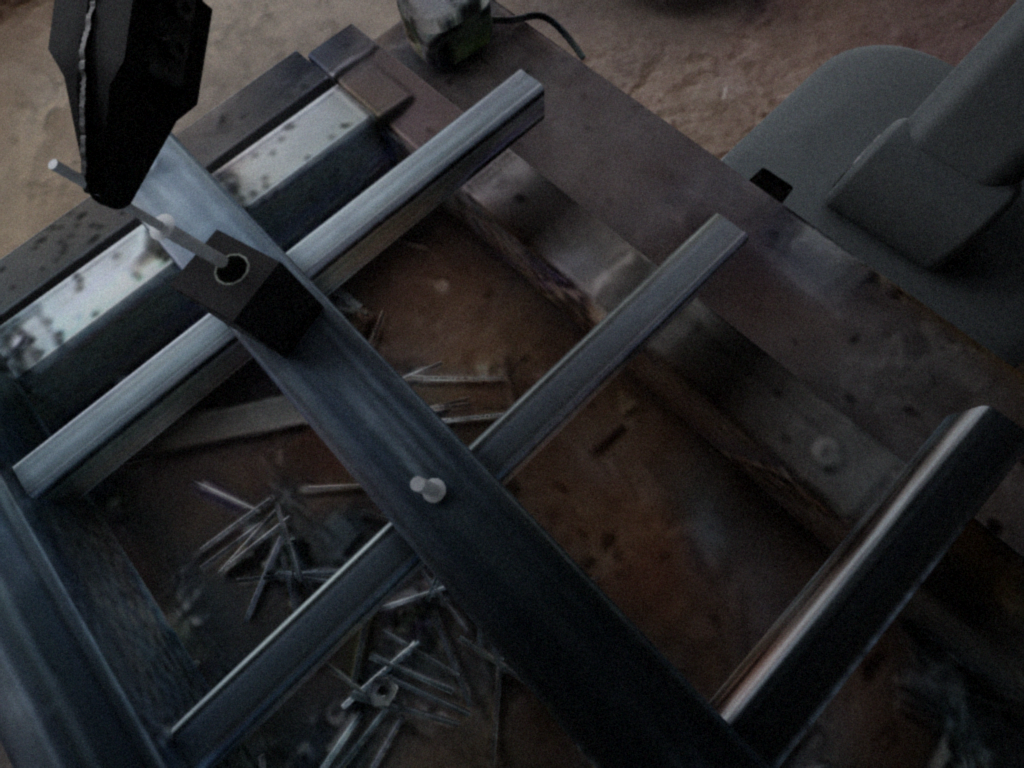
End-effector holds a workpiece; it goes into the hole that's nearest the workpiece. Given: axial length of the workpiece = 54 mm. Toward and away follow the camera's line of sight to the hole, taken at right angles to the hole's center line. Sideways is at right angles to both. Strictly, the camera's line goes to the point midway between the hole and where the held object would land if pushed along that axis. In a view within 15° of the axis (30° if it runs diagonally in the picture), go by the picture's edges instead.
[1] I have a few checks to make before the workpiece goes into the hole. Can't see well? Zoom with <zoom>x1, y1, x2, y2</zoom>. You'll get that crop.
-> <zoom>120, 170, 270, 320</zoom>
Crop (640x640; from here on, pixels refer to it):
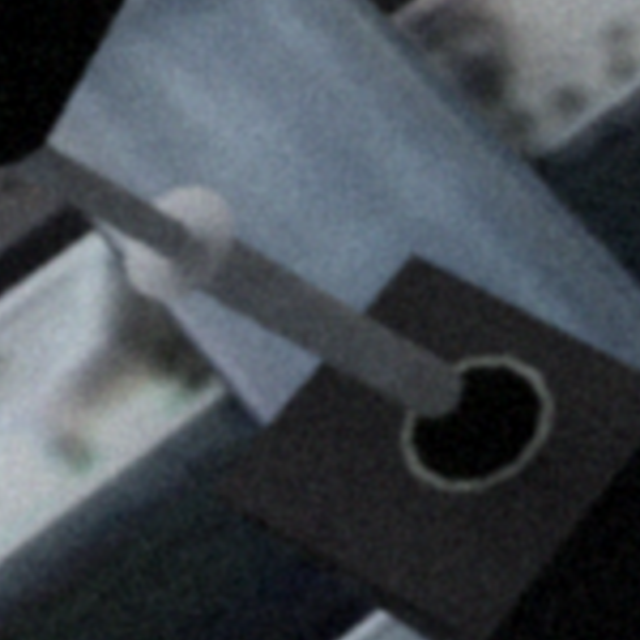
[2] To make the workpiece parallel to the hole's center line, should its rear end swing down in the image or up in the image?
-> Up
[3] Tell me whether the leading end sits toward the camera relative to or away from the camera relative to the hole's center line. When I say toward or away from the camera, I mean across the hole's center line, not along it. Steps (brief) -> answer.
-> Leading end at [437, 391], hole at [476, 422]
Gap along the axis ≈ 0.9 mm
Pushed straight in, it lands at [444, 397]
Its miss has a component of 40.8 px away from the camera
Scale that way ≈ 9.78 px/mm
Offset = 40.8 / 9.78 = 4.2 mm
Answer: Away
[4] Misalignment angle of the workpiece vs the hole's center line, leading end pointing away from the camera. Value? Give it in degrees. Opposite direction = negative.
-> -1
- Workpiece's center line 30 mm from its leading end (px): [103, 199]
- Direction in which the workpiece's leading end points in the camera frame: [0.17, 0.19, 0.97]
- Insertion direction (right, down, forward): [0.06, 0.31, 0.95]
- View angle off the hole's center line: 45 degrees
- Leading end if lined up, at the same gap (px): [470, 417]
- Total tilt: 9 degrees
